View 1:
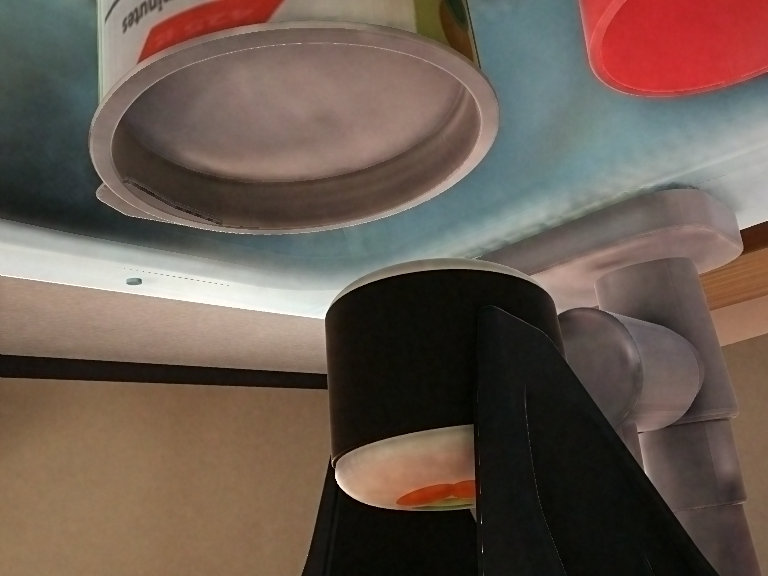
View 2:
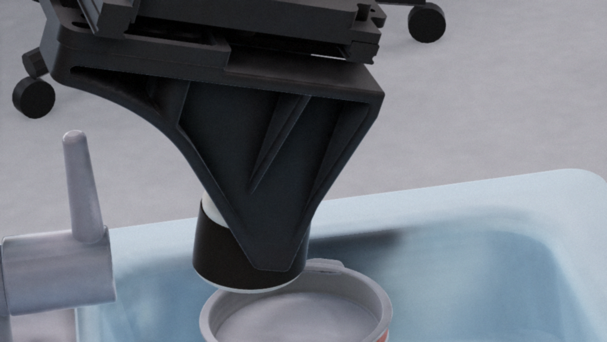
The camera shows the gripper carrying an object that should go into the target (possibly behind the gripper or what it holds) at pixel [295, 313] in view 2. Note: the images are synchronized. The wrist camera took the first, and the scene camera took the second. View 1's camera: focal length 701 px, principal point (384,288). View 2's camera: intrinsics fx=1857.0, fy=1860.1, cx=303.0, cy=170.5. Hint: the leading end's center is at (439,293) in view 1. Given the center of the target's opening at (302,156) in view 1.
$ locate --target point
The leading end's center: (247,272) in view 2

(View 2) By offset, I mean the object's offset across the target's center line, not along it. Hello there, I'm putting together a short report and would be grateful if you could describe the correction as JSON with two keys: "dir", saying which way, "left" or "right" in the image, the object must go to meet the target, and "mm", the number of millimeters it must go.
{"dir": "right", "mm": 15}
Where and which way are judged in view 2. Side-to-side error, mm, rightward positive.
-15 mm
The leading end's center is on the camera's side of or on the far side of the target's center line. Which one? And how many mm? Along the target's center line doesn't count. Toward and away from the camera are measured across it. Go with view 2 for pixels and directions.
Camera's side, 13 mm
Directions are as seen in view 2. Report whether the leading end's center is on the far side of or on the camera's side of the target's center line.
Camera's side
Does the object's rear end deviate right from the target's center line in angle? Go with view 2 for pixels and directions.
Yes
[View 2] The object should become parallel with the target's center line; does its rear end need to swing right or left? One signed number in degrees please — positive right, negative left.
-10
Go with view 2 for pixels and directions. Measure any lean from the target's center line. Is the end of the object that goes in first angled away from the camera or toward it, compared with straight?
away
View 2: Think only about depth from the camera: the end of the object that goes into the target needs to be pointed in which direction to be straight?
Toward the camera
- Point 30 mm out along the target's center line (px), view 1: (322,328)
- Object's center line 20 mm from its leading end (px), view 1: (455,411)
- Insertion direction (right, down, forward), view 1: [-0.14, -0.95, 0.29]
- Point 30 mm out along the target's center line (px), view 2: (289,237)
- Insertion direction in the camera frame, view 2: [0.07, 0.88, 0.46]
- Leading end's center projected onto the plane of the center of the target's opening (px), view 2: (253,337)
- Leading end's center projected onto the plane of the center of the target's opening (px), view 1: (415,154)
